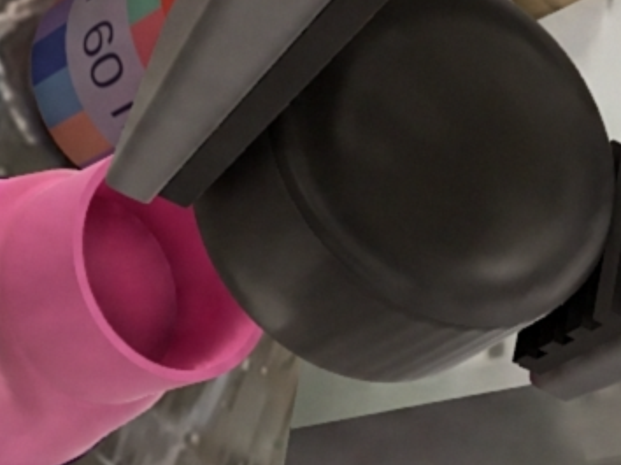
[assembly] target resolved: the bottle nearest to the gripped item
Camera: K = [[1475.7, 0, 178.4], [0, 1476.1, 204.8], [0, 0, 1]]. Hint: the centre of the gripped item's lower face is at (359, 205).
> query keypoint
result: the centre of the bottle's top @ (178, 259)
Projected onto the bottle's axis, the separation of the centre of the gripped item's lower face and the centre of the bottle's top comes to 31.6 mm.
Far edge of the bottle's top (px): (264, 226)
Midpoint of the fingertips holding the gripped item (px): (376, 197)
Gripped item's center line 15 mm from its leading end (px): (439, 141)
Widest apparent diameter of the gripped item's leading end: 370 px
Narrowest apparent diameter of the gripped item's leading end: 297 px
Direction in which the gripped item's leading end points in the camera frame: [-0.36, 0.37, 0.86]
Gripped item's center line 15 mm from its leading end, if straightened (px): (473, 162)
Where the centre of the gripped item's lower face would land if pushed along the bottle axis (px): (171, 276)

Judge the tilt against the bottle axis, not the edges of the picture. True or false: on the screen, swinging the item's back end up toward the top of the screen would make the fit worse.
True

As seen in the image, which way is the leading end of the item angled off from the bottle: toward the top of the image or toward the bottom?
bottom

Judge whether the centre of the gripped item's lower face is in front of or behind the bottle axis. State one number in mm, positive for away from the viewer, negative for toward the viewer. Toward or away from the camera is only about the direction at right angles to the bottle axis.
-1.7

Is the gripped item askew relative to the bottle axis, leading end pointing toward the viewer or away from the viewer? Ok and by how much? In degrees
Away, 10°

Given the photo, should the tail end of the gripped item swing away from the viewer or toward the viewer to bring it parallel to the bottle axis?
Away
